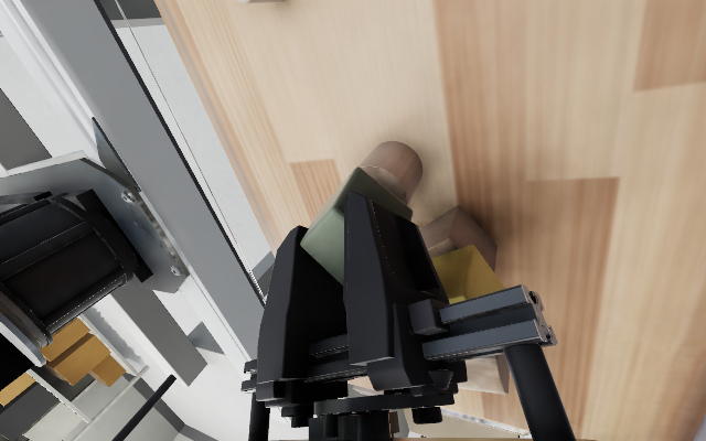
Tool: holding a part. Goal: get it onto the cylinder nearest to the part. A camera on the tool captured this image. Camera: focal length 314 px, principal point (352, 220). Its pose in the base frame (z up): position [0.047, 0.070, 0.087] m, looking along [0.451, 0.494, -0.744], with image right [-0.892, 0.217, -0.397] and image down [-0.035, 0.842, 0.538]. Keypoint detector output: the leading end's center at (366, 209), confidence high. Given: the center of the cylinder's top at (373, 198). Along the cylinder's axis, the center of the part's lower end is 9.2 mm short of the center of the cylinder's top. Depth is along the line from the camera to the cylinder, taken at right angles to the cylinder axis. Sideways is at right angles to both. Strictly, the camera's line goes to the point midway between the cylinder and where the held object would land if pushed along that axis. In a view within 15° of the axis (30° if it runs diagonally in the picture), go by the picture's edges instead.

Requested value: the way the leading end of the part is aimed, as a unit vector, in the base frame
[0.12, -0.07, -0.99]
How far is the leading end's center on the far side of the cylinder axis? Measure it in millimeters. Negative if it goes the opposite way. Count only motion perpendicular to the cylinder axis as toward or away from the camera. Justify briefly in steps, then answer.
Leading end at (366, 209), cylinder at (373, 198)
Gap along the axis ≈ 9.2 mm
Pushed straight on, it lands at (374, 197)
Its miss has a component of 0.5 px toward the camera
Scale that way ≈ 1.94 px/mm
Offset = 0.5 / 1.94 = 0.3 mm
=> -0.3
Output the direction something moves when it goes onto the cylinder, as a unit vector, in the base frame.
[0.00, 0.00, -1.00]
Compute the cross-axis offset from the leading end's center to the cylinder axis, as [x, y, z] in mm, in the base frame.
[0.3, 0.1, 0.0]
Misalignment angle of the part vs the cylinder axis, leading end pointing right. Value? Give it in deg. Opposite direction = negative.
-8
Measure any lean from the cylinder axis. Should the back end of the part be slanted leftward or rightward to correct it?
It should be slanted leftward.
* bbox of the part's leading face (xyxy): [320, 164, 416, 246]
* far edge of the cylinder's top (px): (358, 219)
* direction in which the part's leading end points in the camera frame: [0.27, -0.60, 0.76]
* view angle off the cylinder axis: 36°
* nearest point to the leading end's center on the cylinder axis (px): (365, 209)
